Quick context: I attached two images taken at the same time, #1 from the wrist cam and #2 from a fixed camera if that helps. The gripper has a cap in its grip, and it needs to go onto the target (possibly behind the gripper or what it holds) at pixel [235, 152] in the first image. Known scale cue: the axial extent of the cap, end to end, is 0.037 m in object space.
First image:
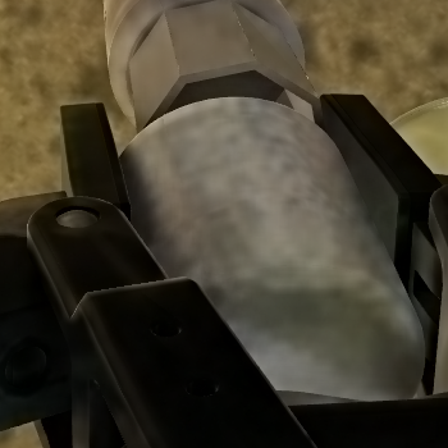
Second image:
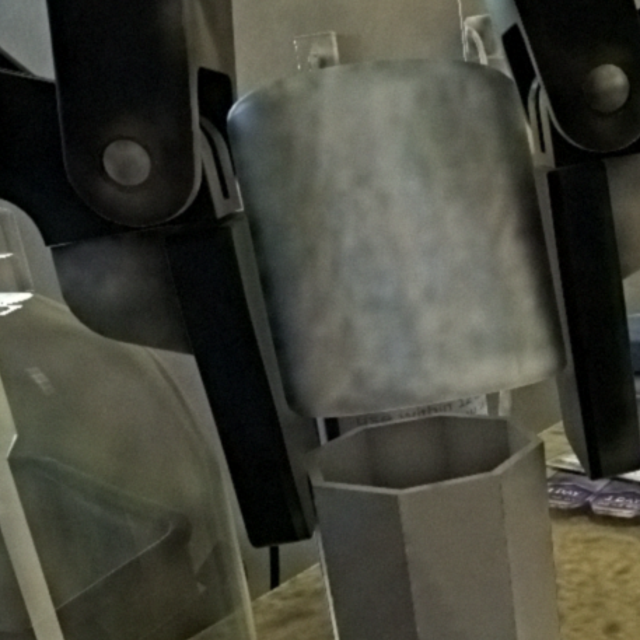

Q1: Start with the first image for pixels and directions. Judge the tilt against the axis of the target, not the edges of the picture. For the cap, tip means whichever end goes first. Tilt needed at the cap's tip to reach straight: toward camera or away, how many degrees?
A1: Away, 11°
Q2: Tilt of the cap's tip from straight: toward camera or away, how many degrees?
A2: Toward, 11°
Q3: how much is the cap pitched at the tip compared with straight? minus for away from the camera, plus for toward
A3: +11°
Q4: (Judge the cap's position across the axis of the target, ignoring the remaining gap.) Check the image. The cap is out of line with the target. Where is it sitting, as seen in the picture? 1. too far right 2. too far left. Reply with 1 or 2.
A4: 2
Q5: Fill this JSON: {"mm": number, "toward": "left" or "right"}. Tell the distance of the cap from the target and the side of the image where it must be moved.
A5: {"mm": 3.1, "toward": "right"}
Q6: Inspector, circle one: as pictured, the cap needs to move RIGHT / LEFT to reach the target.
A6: Right
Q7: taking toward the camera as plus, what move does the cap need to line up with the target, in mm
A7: +2.4 mm
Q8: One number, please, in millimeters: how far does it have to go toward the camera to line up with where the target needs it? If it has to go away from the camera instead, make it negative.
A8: +2.4 mm
